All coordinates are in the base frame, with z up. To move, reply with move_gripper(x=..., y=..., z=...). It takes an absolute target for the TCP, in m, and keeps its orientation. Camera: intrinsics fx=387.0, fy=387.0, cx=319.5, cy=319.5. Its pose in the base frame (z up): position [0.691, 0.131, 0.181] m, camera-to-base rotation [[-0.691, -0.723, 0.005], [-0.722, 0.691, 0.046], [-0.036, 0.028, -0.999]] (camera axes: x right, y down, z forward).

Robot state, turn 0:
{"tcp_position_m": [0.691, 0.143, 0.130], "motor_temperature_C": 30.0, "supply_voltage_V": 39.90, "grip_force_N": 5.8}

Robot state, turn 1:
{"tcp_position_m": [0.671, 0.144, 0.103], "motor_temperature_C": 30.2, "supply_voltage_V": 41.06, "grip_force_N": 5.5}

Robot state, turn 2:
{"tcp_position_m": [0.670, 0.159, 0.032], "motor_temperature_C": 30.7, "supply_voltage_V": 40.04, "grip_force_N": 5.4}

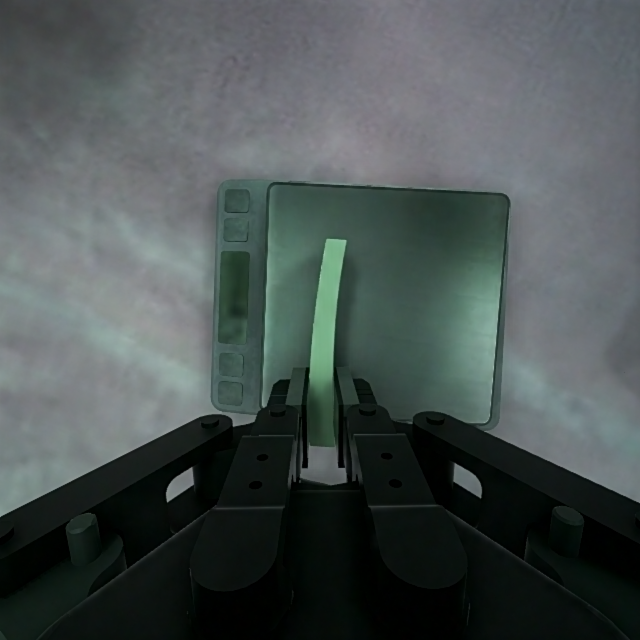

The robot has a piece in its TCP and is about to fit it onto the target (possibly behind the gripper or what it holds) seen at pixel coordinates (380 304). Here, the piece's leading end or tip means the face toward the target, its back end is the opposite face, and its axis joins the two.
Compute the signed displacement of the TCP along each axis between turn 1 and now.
[-0.001, 0.015, -0.071]
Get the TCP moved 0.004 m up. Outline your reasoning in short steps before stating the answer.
Now at [0.670, 0.159, 0.032]
Move by [0.000, 0.000, 0.004]
x: 0.670 + 0.000 = 0.670
y: 0.159 + 0.000 = 0.159
z: 0.032 + 0.004 = 0.036
So: move_gripper(x=0.670, y=0.159, z=0.036)
